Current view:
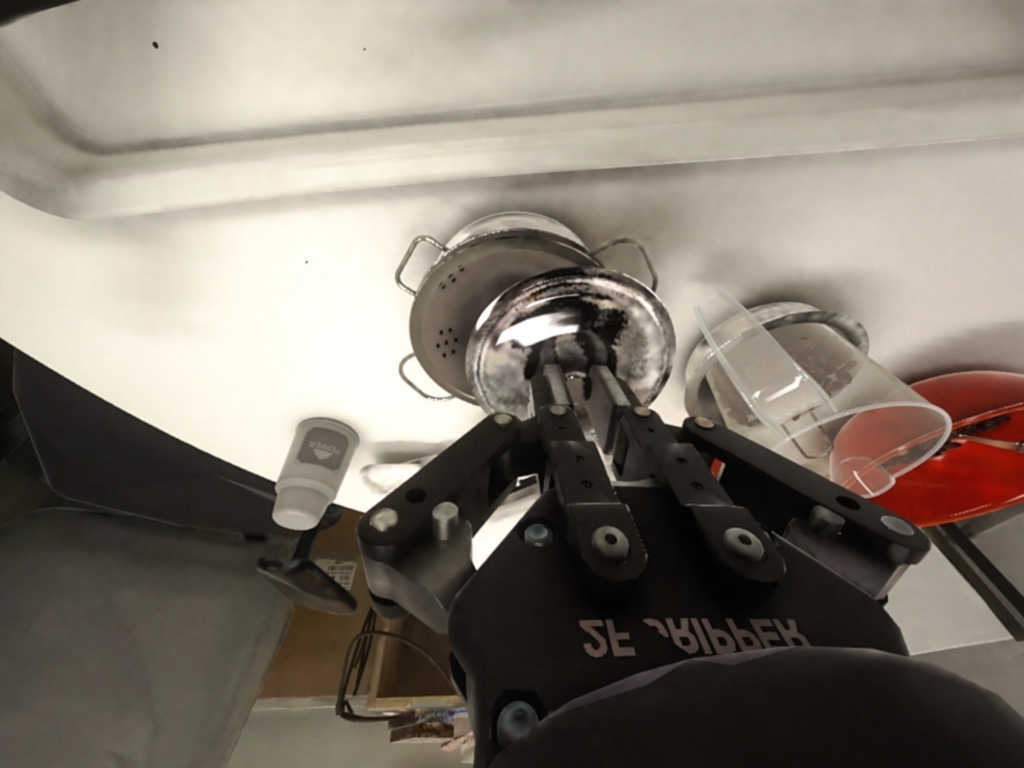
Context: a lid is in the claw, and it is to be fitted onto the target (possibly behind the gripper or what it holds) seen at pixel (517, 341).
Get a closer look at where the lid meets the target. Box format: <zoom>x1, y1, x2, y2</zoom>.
<zoom>300, 0, 840, 540</zoom>
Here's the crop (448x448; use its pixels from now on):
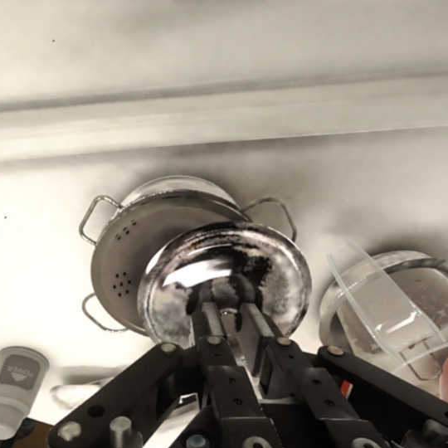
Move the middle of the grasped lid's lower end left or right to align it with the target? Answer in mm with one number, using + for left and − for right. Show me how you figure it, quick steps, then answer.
Leading end at [223, 304], target at [180, 283]
Gap along the axis ≈ 9.9 mm
Pushed straight on, it lands at [221, 293]
Its miss has a component of 39.1 px right
Scale that way ≈ 1.73 px/mm
Offset = 39.1 / 1.73 = 22.6 mm
Final answer: +22.6
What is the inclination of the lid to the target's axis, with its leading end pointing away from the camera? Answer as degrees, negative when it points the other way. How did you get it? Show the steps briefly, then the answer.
Leading end at [223, 304]
10 mm back along its center line: [225, 315]
If it were straight, that would be at [225, 317]
The difference has a component of 1.8 px towards the camera
At about 1.3 px/mm, that's 1.8 / 1.3 = 1.4 mm
Its back end leans asin(1.4 / 10) = 8° that way, so its leading end points away from the camera
Final answer: +8
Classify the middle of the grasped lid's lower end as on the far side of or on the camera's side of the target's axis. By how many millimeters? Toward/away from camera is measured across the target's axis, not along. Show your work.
Leading end at [223, 304], target at [180, 283]
Gap along the axis ≈ 9.9 mm
Pushed straight on, it lands at [221, 293]
Its miss has a component of 15.8 px away from the camera
Scale that way ≈ 1.34 px/mm
Offset = 15.8 / 1.34 = 11.8 mm
Final answer: far side, 11.8 mm
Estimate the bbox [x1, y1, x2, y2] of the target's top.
[89, 196, 269, 341]
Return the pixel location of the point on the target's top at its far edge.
[191, 340]
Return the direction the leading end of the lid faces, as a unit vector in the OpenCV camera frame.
[-0.02, -0.60, 0.80]
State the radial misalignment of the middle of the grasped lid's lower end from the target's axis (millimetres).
25.5 mm
